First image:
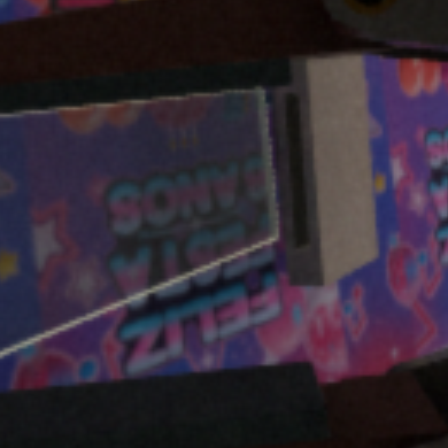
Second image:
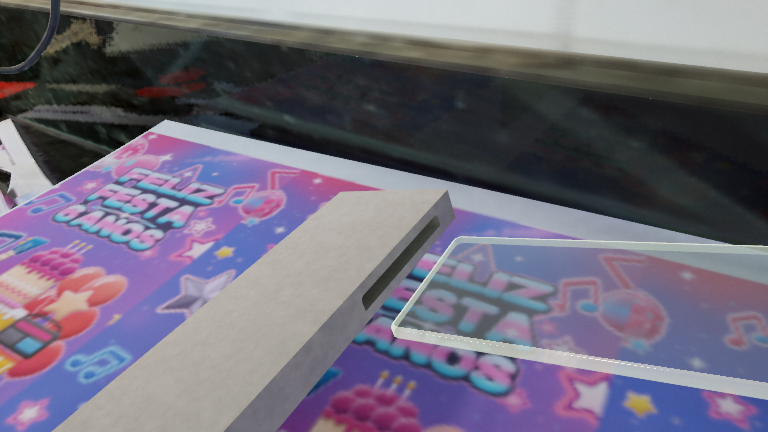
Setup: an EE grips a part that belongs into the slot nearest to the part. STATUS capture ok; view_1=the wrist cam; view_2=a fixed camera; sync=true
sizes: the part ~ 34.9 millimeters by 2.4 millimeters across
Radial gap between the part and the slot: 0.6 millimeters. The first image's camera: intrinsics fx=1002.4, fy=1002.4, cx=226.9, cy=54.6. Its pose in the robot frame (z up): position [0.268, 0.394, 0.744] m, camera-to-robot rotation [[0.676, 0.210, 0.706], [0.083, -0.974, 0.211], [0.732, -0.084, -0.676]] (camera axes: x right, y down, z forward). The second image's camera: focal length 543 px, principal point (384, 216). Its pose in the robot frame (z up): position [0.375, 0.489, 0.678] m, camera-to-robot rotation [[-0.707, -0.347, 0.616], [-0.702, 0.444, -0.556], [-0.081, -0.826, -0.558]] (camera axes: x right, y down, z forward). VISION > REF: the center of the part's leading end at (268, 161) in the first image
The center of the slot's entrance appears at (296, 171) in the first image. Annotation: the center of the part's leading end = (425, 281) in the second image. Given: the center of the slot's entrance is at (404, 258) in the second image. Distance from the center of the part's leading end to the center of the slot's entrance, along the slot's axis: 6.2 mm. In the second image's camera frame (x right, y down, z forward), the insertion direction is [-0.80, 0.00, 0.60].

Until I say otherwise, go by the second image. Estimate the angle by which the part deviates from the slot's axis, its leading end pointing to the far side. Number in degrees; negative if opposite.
-1
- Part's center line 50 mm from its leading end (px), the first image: (151, 191)
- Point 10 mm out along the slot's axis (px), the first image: (279, 175)
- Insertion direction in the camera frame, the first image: [0.46, 0.00, 0.89]
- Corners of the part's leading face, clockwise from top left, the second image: (454, 235), (457, 242), (390, 336), (386, 327)
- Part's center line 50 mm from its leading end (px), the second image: (666, 302)
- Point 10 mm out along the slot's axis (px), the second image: (440, 260)
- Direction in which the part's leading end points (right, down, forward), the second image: [-0.81, -0.01, 0.59]
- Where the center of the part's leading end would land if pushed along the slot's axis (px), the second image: (403, 279)
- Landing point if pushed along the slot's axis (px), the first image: (279, 159)
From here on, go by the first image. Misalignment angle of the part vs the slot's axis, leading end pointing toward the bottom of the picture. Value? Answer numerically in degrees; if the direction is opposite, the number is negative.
-1
